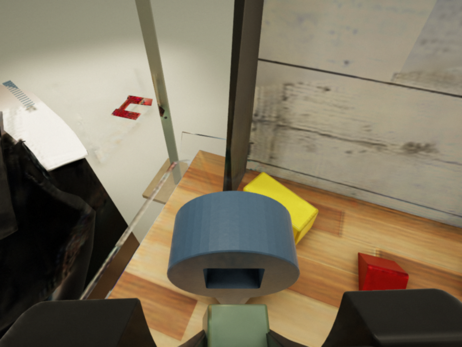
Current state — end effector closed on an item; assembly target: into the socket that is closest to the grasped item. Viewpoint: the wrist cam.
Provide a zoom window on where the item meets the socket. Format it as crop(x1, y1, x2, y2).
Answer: crop(150, 197, 300, 347)
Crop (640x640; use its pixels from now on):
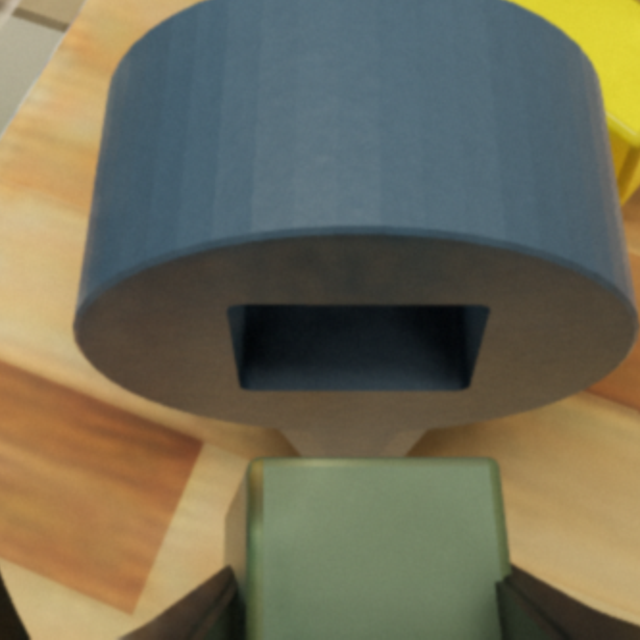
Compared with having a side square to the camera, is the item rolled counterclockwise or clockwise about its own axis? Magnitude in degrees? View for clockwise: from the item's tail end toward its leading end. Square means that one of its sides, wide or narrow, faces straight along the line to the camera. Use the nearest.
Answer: 10.4 deg clockwise
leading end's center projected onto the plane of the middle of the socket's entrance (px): (353, 346)
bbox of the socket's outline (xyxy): [223, 304, 491, 390]
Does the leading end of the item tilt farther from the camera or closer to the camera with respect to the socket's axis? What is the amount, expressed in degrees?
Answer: 1.8 deg closer
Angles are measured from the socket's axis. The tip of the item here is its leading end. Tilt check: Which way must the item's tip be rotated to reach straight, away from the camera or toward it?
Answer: The tip must be rotated 1.8° away from the camera.
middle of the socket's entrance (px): (356, 351)
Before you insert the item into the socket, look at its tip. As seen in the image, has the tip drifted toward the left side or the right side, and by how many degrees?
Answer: The left side, 2.0 degrees
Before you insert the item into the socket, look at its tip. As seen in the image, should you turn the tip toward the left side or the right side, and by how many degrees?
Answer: The right side, 2.0 degrees
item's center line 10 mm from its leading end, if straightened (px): (354, 575)
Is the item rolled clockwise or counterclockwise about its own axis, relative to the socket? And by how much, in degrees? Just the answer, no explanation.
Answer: 9.4 deg clockwise
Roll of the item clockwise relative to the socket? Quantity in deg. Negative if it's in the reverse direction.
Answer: 9.4
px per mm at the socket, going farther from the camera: 2.6
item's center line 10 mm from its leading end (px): (357, 575)
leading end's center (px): (354, 483)
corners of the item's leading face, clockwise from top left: (246, 453), (501, 454), (443, 509), (223, 509)
